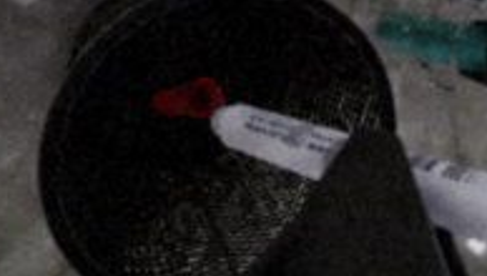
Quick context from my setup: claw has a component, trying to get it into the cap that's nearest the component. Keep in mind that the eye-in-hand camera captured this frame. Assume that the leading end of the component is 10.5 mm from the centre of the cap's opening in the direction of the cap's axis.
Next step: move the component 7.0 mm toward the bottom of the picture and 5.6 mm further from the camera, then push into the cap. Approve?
Not yet. That move goes the wrong way. Tilt the component's tail end 13° toward the top of the picture, pivoting on its leading end. Shift the component 7.0 mm toward the top of the picture and 5.6 mm further from the camera. Then slide it straight in.
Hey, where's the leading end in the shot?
(209, 116)
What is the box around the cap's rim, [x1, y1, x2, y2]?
[190, 79, 221, 114]
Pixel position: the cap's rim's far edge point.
(221, 95)
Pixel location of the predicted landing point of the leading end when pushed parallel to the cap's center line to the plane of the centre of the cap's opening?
(194, 118)
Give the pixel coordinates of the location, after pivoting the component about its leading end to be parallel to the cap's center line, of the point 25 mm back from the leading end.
(254, 113)
